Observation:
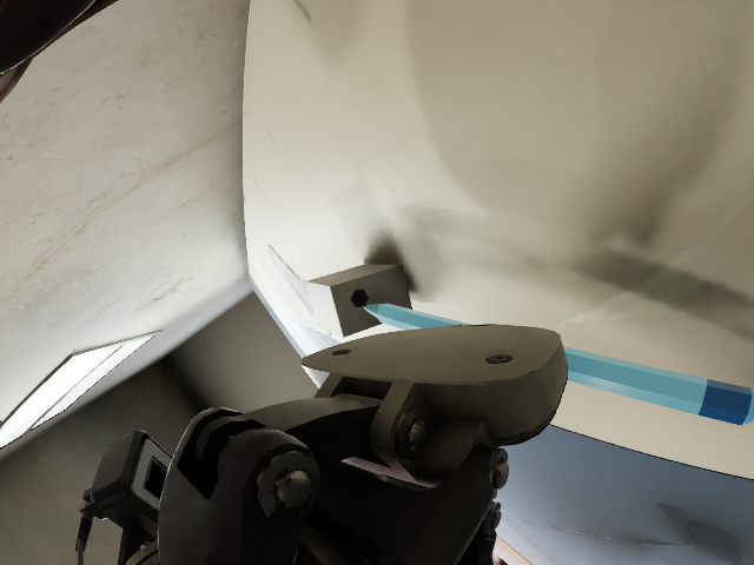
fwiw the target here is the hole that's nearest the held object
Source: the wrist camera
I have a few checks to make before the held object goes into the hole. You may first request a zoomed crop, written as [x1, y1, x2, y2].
[330, 230, 450, 350]
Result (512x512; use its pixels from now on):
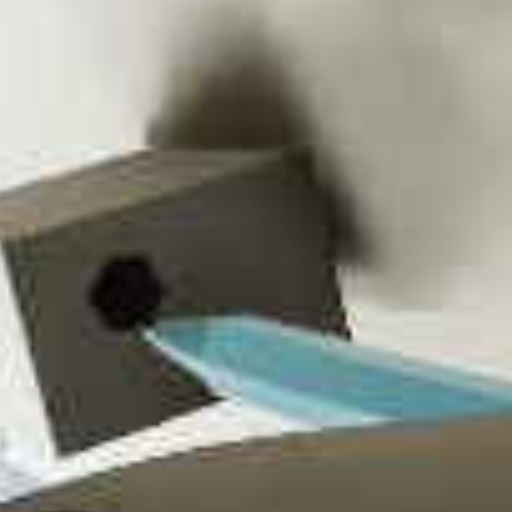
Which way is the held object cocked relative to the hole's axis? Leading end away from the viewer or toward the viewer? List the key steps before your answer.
If it were straight, the held object would be seen about 23° from end-on
It's seen about 36° from end-on
Its tail end leans 36 - 23 = 13° away from the viewer, so its leading end points toward the viewer
Answer: Toward
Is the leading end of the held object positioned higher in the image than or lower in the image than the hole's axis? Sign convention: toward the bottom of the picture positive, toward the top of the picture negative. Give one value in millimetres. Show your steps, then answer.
Leading end at (144, 328), hole at (127, 293)
Gap along the axis ≈ 11.4 mm
Pushed straight in, it lands at (104, 317)
Its miss has a component of 28.3 px toward the bottom of the picture
Scale that way ≈ 9.24 px/mm
Offset = 28.3 / 9.24 = 3.1 mm
Answer: +3.1
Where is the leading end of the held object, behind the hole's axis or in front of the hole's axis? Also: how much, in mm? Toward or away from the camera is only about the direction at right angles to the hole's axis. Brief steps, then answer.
Leading end at (144, 328), hole at (127, 293)
Gap along the axis ≈ 11.4 mm
Pushed straight in, it lands at (104, 317)
Its miss has a component of 15.8 px toward the viewer
Scale that way ≈ 8.58 px/mm
Offset = 15.8 / 8.58 = 1.8 mm
Answer: In front, 1.8 mm
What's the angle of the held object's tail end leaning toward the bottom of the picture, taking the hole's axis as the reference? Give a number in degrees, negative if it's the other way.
0
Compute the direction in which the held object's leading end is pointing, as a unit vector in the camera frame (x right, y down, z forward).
[-0.59, -0.11, 0.80]
